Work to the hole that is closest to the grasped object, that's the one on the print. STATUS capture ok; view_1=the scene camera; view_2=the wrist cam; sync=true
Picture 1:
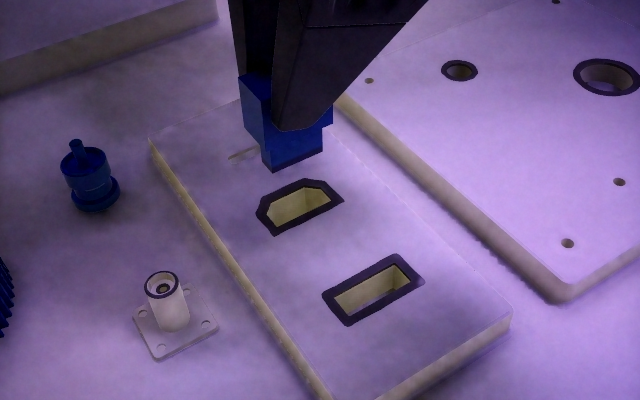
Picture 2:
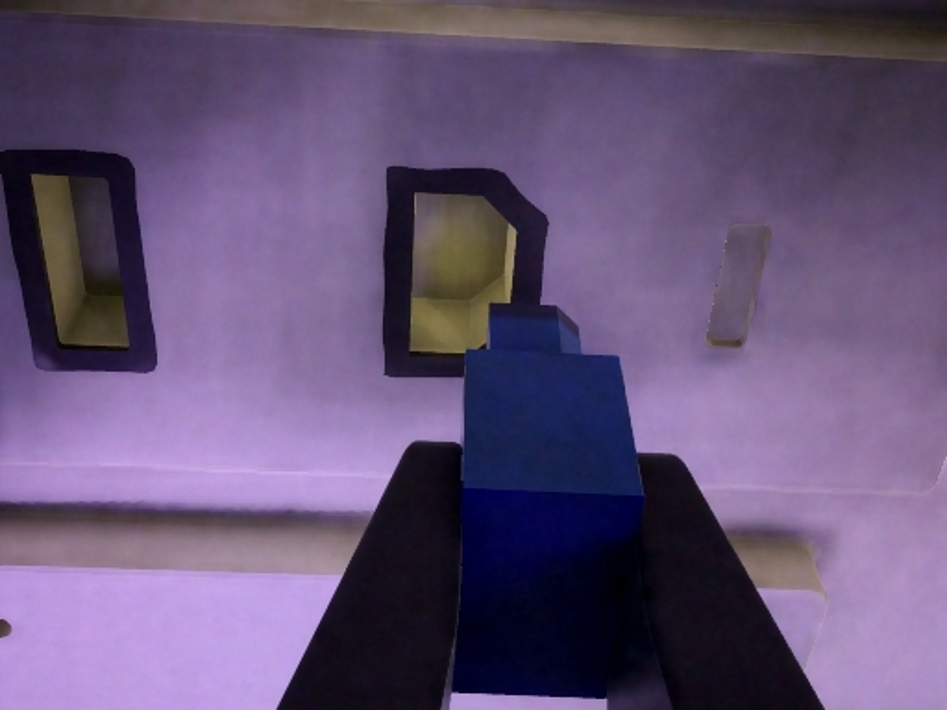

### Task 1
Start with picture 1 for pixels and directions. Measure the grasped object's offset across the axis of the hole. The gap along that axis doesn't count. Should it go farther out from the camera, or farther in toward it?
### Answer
Farther in toward the camera, 6.6 mm.
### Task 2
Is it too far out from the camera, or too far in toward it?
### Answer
Too far out from the camera, 6.6 mm.
